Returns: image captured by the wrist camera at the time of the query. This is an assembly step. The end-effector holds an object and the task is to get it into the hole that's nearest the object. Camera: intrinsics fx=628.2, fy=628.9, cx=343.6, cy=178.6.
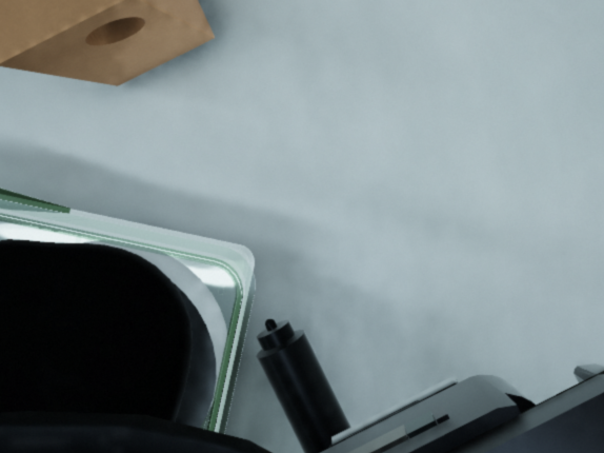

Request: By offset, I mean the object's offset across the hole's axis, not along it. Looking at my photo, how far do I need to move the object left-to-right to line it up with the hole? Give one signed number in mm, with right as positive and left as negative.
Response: -3.9 mm
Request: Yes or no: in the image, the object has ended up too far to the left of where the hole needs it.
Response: No
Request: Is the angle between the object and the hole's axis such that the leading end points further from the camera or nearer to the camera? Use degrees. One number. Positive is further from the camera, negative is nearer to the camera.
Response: +0.7
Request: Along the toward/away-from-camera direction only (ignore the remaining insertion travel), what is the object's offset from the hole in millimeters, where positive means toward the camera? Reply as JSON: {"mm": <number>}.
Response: {"mm": -5.2}
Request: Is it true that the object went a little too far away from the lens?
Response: Yes
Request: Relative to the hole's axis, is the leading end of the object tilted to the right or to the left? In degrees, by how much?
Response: Left, 1.3°
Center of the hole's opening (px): [115, 31]
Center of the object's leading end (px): [267, 319]
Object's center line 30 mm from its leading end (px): [322, 428]
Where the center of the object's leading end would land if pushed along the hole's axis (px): [134, 32]
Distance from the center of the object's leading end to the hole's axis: 6.5 mm
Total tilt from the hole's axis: 1.5°
